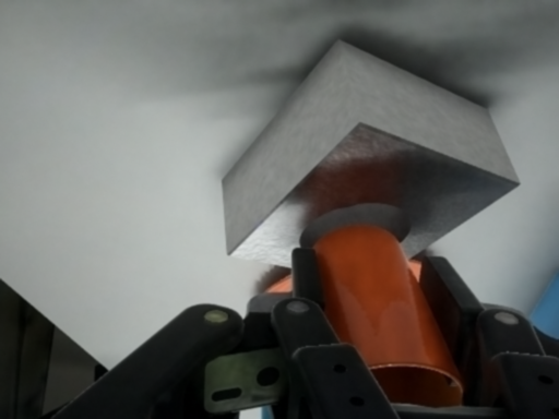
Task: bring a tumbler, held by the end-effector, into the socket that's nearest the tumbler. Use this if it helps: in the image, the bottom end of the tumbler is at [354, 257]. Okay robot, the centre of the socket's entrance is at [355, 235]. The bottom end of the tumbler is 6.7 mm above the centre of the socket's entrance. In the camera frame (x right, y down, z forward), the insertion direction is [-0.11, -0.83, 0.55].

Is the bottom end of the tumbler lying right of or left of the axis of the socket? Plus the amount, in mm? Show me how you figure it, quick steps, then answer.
Leading end at [354, 257], socket at [355, 235]
Gap along the axis ≈ 6.7 mm
Pushed straight in, it lands at [350, 239]
Its miss has a component of 5.5 px left
Scale that way ≈ 3.06 px/mm
Offset = 5.5 / 3.06 = 1.8 mm
Final answer: Left, 1.8 mm
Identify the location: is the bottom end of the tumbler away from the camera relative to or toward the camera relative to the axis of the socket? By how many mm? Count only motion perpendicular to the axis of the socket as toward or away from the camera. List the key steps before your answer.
Leading end at [354, 257], socket at [355, 235]
Gap along the axis ≈ 6.7 mm
Pushed straight in, it lands at [350, 239]
Its miss has a component of 3.4 px away from the camera
Scale that way ≈ 1.49 px/mm
Offset = 3.4 / 1.49 = 2.3 mm
Final answer: Away, 2.3 mm
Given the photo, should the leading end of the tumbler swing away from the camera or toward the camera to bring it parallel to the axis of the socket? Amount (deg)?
Toward, 15 deg
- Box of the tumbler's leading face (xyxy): [307, 223, 401, 288]
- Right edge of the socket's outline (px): [411, 223]
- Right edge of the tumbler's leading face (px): [401, 248]
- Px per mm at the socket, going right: 3.1
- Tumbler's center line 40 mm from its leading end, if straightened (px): [381, 380]
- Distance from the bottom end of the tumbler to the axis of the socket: 2.9 mm
